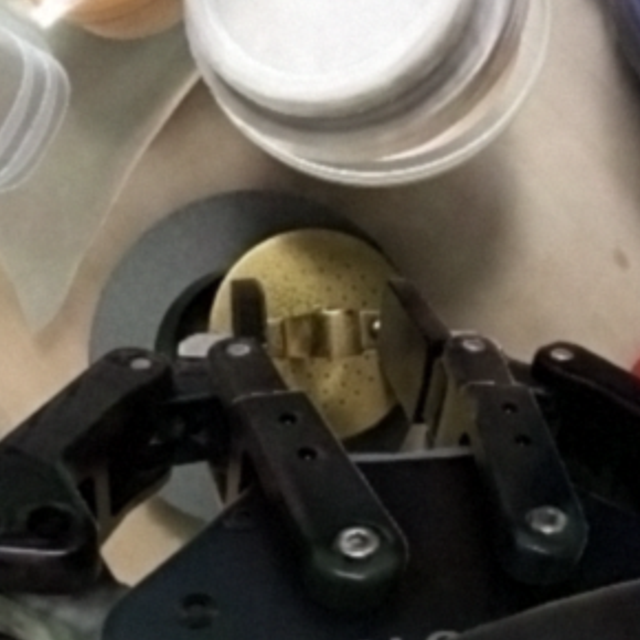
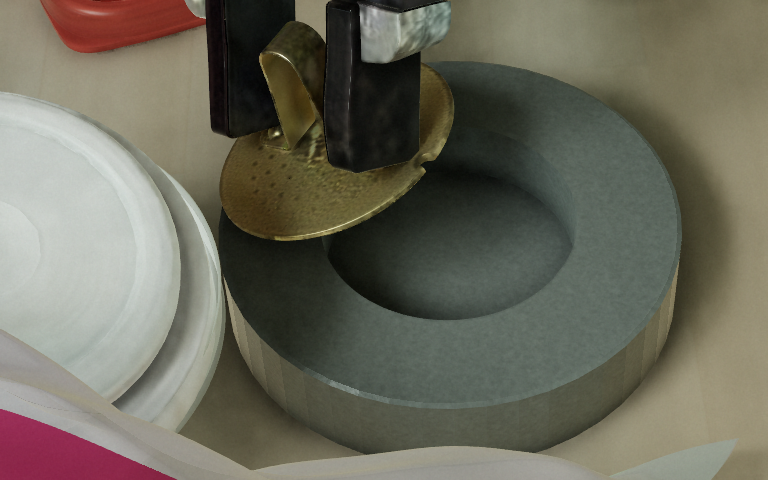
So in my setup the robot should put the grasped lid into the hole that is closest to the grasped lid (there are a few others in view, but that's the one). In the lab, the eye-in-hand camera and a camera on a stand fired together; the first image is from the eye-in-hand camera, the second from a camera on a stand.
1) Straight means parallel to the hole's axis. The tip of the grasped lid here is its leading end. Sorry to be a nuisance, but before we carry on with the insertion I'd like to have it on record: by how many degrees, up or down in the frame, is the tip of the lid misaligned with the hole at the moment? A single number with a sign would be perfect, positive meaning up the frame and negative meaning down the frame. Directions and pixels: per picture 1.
-8°
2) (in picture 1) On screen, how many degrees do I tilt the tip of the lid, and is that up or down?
8°, up
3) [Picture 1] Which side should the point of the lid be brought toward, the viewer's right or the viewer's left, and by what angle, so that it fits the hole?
The viewer's right, 19°
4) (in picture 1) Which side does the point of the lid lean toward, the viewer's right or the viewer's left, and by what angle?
The viewer's left, 19°
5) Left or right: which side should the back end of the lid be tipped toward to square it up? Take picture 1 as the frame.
Left
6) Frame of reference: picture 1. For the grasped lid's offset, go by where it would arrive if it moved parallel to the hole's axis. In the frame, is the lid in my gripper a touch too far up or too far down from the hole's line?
up
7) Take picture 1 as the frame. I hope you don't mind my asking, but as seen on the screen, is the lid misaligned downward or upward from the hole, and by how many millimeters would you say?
Upward, 9.6 mm
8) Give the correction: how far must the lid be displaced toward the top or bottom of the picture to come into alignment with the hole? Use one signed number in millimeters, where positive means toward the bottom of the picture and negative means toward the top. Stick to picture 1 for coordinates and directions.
+9.6 mm
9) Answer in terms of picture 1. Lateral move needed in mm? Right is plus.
-24.3 mm
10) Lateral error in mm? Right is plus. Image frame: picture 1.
24.3 mm
